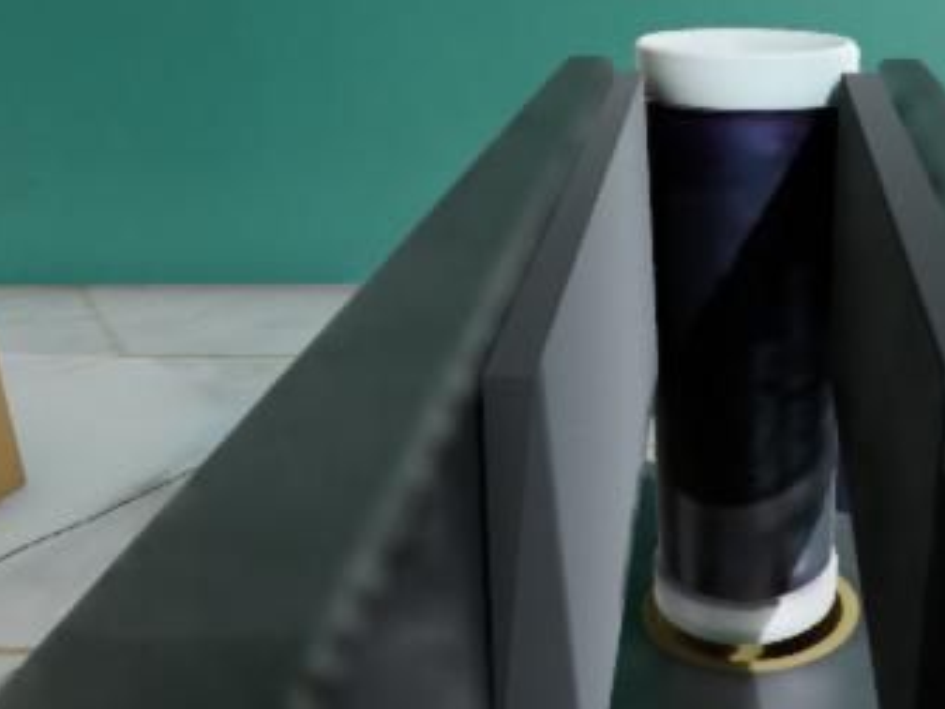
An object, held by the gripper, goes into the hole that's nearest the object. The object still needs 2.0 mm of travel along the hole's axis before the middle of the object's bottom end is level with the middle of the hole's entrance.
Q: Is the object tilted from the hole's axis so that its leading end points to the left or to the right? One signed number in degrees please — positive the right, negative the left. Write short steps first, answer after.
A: Leading end at (745,589)
50 mm back along its center line: (747,123)
If it were straight, that would be at (746,118)
The difference has a component of 1.2 px to the right
At about 11.02 px/mm, that's 1.2 / 11.02 = 0.1 mm
Its upper end leans asin(0.1 / 50) = 0° that way
Answer: 0

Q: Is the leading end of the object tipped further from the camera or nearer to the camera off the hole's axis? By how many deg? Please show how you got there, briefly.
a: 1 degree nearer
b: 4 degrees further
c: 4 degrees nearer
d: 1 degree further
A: If it were straight, the object would be seen about 58° from end-on
It's seen about 54° from end-on
Its upper end leans 58 - 54 = 4° nearer to the camera, so its leading end points further from the camera
Answer: b
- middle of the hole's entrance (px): (750,604)
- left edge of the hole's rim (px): (657,605)
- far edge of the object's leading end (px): (745,540)
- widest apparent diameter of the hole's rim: 186 px
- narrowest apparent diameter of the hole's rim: 103 px
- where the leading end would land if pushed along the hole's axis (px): (745,605)
